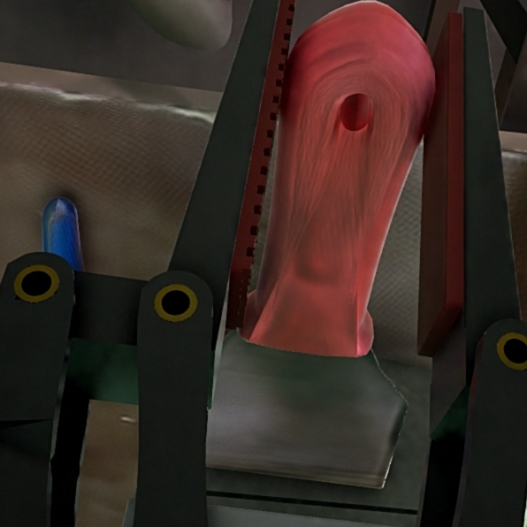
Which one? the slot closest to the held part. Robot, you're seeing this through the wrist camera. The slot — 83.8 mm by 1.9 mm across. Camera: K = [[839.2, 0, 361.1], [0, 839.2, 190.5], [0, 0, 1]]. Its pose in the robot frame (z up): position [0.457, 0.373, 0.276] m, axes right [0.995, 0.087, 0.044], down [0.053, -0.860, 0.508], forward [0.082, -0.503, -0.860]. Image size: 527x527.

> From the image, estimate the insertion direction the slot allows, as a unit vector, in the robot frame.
[-0.08, -0.95, -0.30]
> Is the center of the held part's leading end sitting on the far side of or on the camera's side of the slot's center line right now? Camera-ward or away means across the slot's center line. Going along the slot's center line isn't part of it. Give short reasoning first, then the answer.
Leading end at (272, 474), slot at (310, 502)
Gap along the axis ≈ 0.6 mm
Pushed straight in, it lands at (272, 474)
Its miss has a component of 16.3 px away from the camera
Scale that way ≈ 2.65 px/mm
Offset = 16.3 / 2.65 = 6.2 mm
Final answer: Far side
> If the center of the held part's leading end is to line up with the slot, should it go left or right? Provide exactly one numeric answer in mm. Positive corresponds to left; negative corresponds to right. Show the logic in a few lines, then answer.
Leading end at (272, 474), slot at (310, 502)
Gap along the axis ≈ 0.6 mm
Pushed straight in, it lands at (272, 474)
Its miss has a component of 44.0 px left
Scale that way ≈ 2.71 px/mm
Offset = 44.0 / 2.71 = 16.2 mm
Final answer: -16.2
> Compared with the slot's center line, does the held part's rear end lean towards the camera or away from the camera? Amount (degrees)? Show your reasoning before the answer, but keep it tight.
If it were straight, the held part would be seen about 24° from end-on
It's seen about 24° from end-on
Its rear end leans 24 - 24 = 0°
Final answer: 0 degrees
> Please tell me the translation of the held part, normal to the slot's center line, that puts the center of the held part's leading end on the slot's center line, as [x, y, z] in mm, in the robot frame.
[14.4, -4.0, 8.9]
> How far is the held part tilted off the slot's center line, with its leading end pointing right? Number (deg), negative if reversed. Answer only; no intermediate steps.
0
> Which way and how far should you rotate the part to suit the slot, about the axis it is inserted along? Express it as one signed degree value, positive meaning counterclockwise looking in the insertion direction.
+2°
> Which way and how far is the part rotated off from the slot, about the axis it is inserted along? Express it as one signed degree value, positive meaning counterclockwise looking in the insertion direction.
-2°
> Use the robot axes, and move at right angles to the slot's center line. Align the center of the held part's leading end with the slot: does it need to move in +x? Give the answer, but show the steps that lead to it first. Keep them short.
Move right ≈ 16.3 mm, along [0.97, -0.14, 0.19]
Move away from the camera ≈ -6.2 mm, along [0.22, 0.28, -0.93]
x: 16.3 × 0.97 + -6.2 × 0.22 = 14.4 mm
Final answer: Yes
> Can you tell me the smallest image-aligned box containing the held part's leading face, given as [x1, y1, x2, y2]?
[160, 460, 381, 487]
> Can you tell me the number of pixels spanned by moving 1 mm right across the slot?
2.7
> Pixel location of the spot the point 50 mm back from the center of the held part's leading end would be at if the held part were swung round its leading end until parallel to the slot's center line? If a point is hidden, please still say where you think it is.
(287, 410)
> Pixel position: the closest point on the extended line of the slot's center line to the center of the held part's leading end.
(310, 502)
